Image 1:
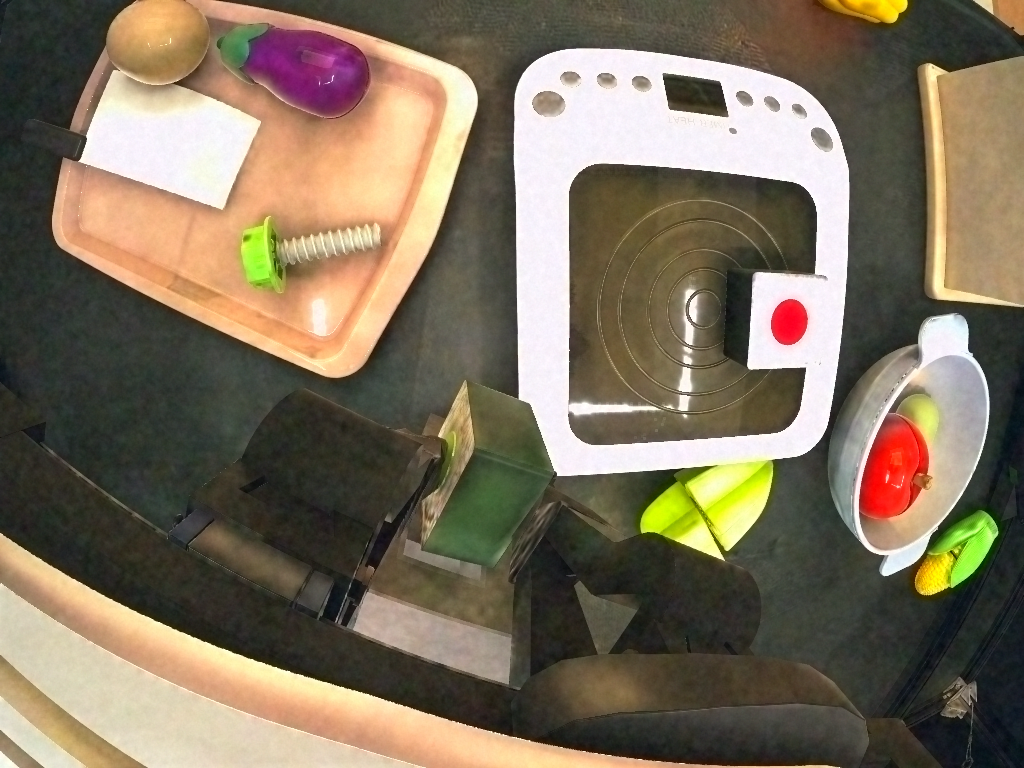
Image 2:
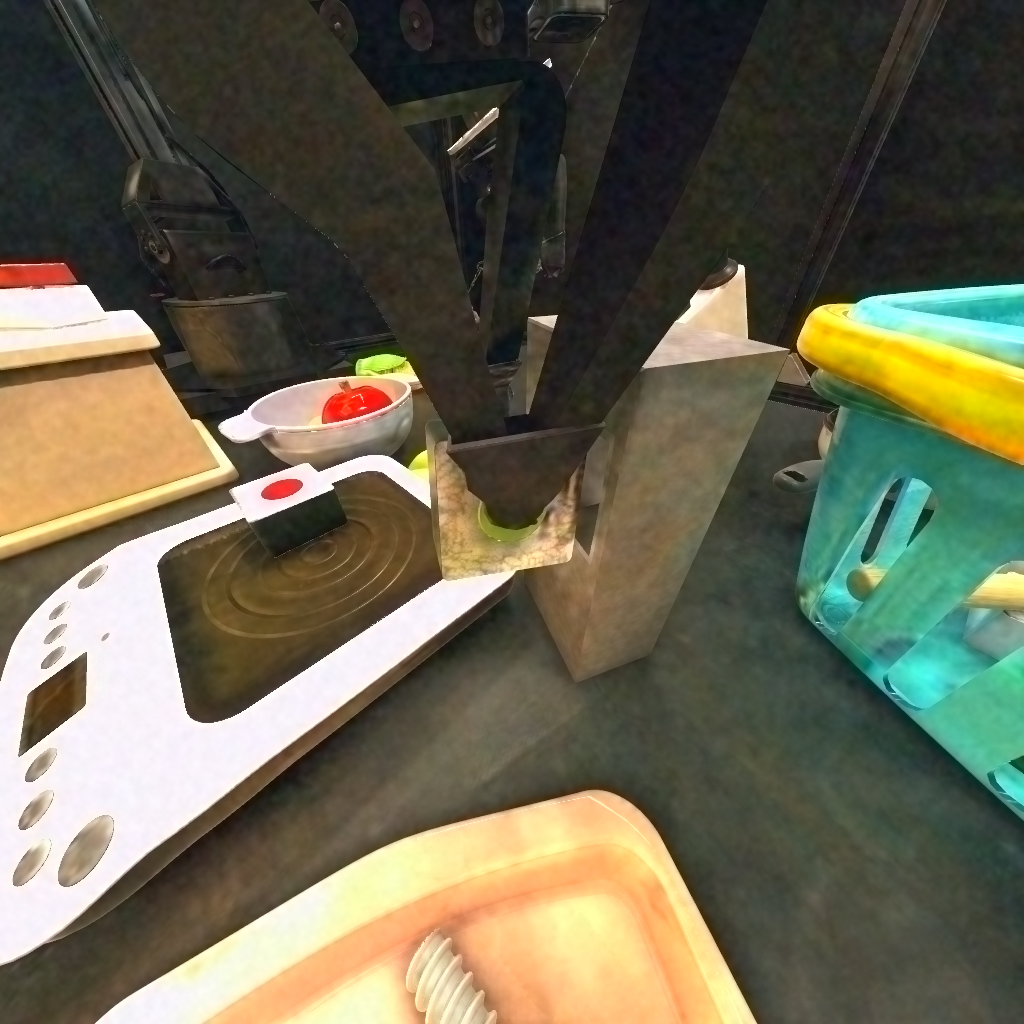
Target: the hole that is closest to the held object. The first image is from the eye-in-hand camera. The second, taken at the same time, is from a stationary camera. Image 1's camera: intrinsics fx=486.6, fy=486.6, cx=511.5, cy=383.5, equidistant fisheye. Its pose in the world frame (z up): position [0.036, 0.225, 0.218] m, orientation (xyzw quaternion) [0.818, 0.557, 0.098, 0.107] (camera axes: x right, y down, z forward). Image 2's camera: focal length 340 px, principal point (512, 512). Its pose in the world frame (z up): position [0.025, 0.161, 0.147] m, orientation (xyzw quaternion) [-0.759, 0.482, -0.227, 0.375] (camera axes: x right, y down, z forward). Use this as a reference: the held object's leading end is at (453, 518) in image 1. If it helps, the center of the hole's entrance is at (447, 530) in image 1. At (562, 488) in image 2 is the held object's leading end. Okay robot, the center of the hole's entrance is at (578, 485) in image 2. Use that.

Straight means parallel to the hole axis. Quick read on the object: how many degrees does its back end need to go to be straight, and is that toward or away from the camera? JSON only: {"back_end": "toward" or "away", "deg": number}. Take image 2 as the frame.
{"back_end": "away", "deg": 2}
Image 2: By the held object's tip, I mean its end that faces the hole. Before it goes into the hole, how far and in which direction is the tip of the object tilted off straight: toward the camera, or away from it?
2° away from the camera
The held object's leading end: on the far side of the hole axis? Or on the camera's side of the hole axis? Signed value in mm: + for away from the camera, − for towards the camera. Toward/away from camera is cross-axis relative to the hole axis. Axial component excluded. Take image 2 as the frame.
-0.1
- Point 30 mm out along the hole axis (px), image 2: (481, 507)
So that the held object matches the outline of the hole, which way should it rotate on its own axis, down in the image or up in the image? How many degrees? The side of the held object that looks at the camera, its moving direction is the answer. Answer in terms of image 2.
Down, 10°
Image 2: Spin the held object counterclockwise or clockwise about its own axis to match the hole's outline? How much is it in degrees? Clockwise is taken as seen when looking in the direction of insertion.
Clockwise, 10°
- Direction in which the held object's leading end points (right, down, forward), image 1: [-0.44, 0.83, 0.35]
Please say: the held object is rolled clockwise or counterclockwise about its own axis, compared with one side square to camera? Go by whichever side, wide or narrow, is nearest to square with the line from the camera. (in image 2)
Clockwise
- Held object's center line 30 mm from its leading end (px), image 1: (495, 442)
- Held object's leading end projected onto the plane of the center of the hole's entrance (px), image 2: (578, 485)
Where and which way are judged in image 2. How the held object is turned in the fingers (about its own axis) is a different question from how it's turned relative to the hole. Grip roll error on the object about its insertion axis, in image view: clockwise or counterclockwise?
counterclockwise
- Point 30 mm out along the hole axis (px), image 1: (484, 450)
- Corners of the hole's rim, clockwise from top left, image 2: (565, 408), (610, 444), (589, 557), (556, 512)
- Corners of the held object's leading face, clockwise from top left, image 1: (420, 471), (480, 489), (492, 570), (419, 553)
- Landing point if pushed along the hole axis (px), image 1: (447, 531)
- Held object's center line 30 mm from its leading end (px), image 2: (461, 497)
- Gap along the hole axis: 5.2 mm
